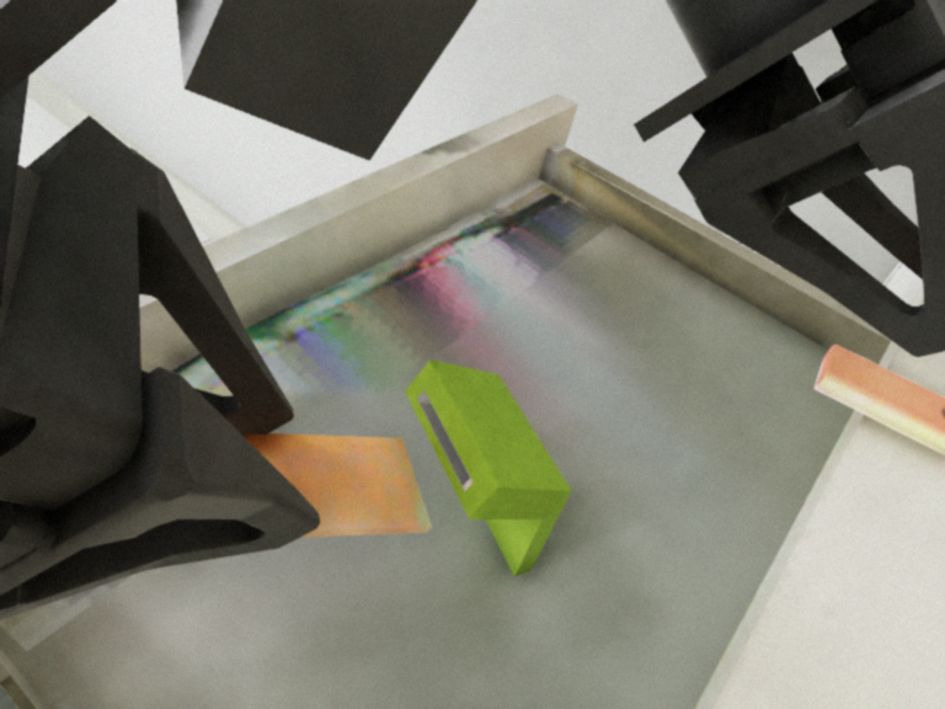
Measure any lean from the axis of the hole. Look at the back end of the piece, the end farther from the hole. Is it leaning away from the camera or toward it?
Away

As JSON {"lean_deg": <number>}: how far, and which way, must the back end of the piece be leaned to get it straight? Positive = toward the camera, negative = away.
{"lean_deg": 10}

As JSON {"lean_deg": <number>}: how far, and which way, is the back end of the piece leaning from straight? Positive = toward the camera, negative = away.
{"lean_deg": -10}

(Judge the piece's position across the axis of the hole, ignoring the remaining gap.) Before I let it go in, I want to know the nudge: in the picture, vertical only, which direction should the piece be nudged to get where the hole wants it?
Up

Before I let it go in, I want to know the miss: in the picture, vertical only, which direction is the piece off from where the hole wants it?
Down

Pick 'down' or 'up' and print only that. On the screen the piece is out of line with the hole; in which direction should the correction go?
up

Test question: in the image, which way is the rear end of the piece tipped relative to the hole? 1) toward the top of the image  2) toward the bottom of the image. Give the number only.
2

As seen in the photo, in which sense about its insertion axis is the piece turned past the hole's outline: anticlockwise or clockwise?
clockwise

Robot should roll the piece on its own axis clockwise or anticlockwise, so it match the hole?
anticlockwise

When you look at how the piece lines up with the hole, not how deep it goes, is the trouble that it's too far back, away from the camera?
Yes

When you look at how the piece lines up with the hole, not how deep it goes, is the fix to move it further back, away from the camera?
No
